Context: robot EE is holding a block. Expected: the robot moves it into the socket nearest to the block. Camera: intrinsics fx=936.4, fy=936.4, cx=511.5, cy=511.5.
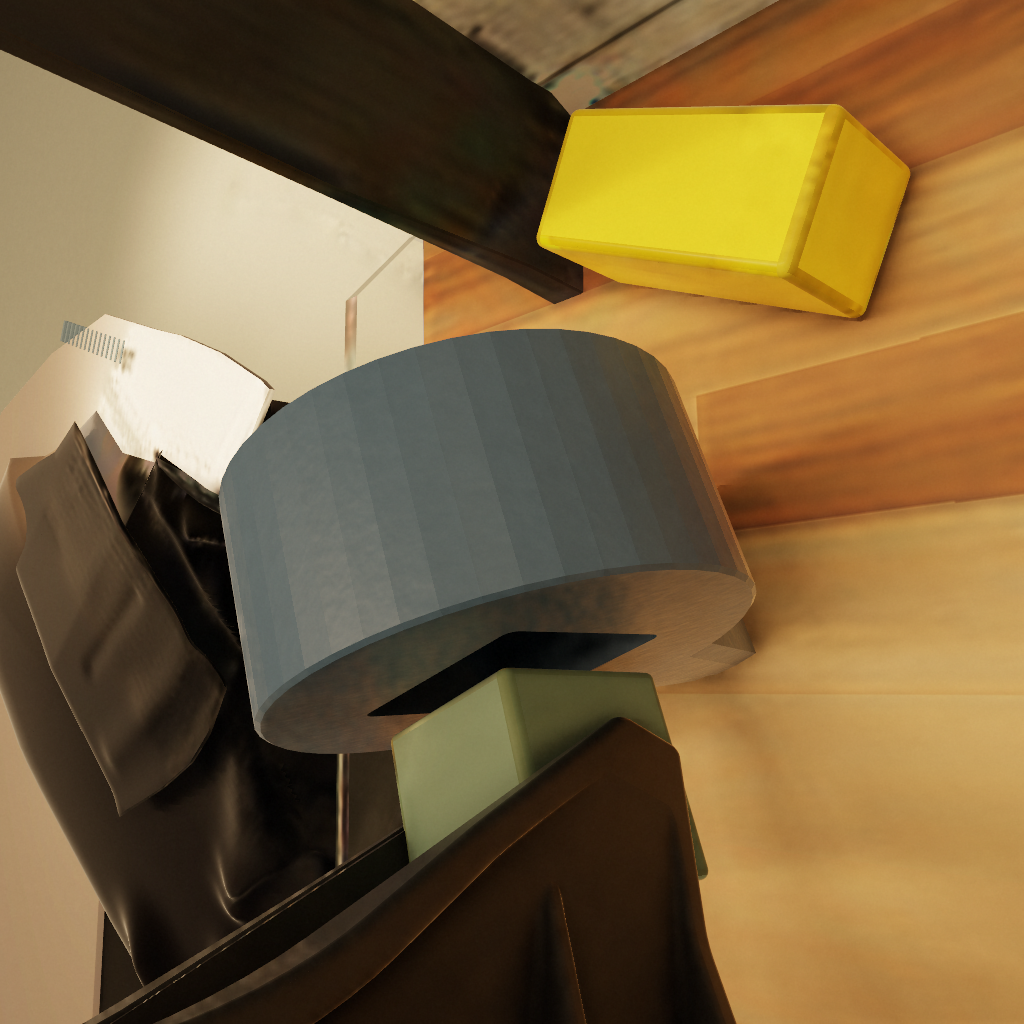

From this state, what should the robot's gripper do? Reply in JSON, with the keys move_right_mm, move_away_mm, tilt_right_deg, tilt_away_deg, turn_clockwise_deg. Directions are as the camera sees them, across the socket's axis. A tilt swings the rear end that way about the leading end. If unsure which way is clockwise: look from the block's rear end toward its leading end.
{"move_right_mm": 0.2, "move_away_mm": -1.8, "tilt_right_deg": 3, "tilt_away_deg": 3, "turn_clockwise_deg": 5}

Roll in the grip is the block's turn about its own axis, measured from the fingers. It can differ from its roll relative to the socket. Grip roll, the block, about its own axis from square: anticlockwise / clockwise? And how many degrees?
3.6° anticlockwise

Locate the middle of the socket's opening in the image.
(513, 675)

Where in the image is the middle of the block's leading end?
(519, 703)

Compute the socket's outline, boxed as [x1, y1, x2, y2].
[361, 631, 662, 717]

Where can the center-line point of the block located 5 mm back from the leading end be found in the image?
(526, 736)

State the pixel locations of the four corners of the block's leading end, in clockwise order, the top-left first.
(384, 737), (502, 664), (655, 669), (532, 733)

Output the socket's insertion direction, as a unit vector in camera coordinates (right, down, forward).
[-0.26, -0.88, 0.39]

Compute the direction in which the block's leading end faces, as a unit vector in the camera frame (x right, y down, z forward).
[-0.21, -0.87, 0.44]

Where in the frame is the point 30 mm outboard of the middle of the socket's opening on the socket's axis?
(570, 882)

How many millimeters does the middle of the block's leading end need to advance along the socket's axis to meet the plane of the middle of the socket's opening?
4 mm

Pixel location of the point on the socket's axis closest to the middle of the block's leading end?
(520, 700)

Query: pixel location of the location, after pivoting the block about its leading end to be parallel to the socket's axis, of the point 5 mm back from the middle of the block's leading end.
(528, 736)

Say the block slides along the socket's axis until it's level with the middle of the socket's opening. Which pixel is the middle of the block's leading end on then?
(512, 678)
